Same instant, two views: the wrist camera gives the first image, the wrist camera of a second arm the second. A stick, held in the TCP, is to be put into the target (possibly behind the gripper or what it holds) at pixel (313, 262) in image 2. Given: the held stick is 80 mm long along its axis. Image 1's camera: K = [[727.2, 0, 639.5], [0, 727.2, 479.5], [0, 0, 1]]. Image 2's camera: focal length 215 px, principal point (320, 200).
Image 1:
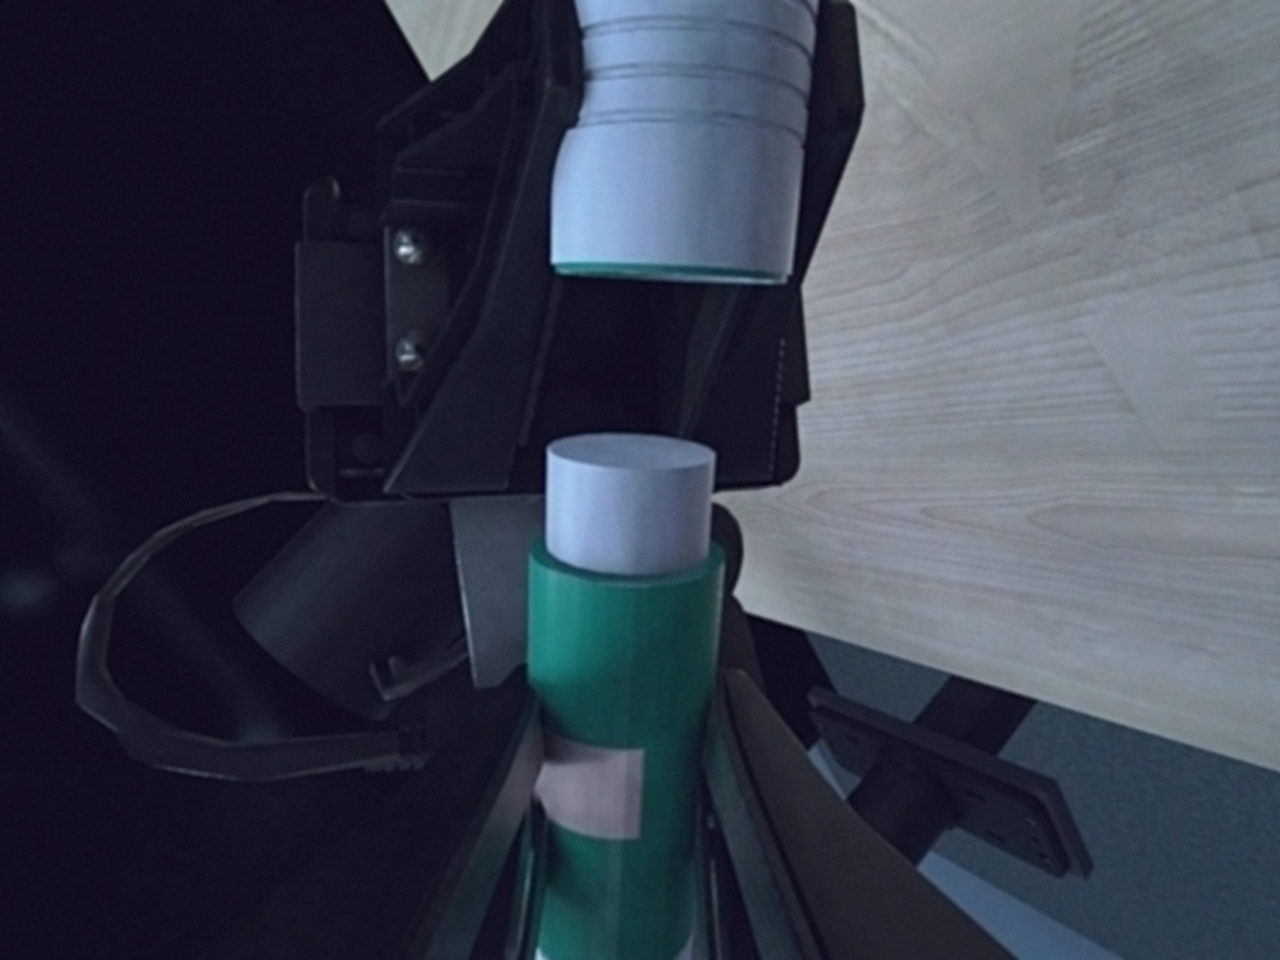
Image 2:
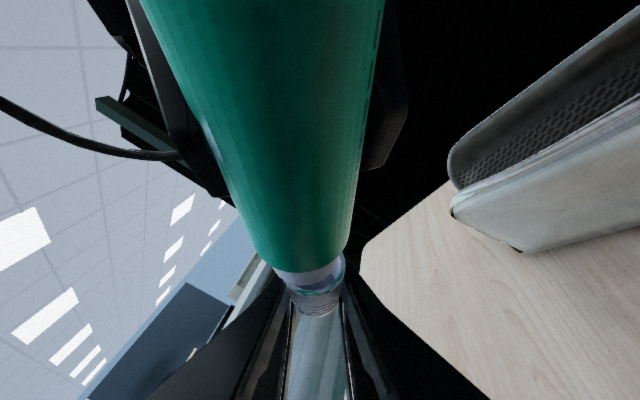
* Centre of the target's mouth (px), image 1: (670, 277)
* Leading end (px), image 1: (632, 449)
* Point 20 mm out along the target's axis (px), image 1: (660, 462)
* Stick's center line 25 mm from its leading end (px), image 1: (623, 641)
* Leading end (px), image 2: (304, 251)
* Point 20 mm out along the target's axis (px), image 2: (310, 232)
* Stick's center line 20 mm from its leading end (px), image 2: (298, 207)
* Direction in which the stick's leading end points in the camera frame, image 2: [0.01, 0.67, 0.74]
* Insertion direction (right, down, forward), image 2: [0.01, 0.67, 0.74]
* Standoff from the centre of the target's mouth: 19.9 mm
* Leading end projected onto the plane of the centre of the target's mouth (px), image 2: (308, 278)
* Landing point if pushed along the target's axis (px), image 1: (639, 277)

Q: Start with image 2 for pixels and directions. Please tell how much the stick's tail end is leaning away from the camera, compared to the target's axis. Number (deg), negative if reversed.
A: 0

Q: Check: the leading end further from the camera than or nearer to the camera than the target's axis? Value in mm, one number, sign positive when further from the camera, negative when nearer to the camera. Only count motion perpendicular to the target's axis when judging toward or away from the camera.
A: -6.2

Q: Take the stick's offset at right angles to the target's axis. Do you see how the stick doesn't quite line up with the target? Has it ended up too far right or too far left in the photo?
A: It's ended up too far left.
